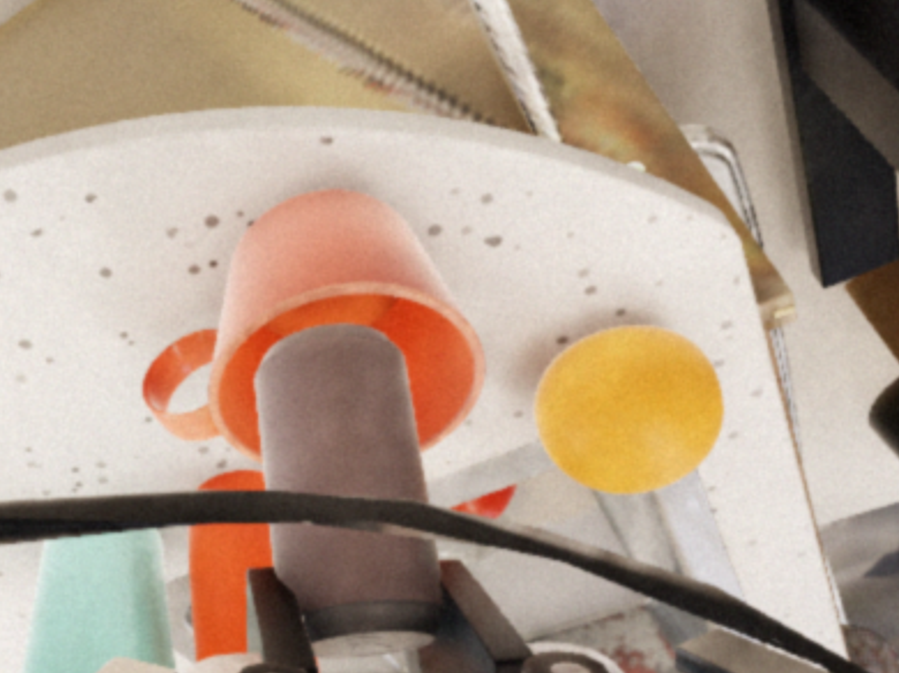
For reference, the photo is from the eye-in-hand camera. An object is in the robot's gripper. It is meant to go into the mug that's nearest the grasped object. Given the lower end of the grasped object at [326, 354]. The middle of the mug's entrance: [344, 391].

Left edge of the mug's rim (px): [220, 414]
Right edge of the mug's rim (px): [475, 367]
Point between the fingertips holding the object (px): [351, 604]
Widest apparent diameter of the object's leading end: 135 px
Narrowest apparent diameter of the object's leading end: 61 px
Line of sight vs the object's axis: 63 degrees
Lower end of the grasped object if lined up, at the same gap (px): [353, 436]
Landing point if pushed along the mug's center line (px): [318, 308]

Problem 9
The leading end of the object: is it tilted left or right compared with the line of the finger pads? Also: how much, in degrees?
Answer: Left, 1 degree

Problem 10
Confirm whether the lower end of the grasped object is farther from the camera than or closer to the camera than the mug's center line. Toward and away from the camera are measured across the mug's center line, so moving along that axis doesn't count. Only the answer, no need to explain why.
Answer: Closer

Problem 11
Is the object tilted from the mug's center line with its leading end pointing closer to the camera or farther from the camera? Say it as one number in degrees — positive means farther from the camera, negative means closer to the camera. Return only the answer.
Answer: -19
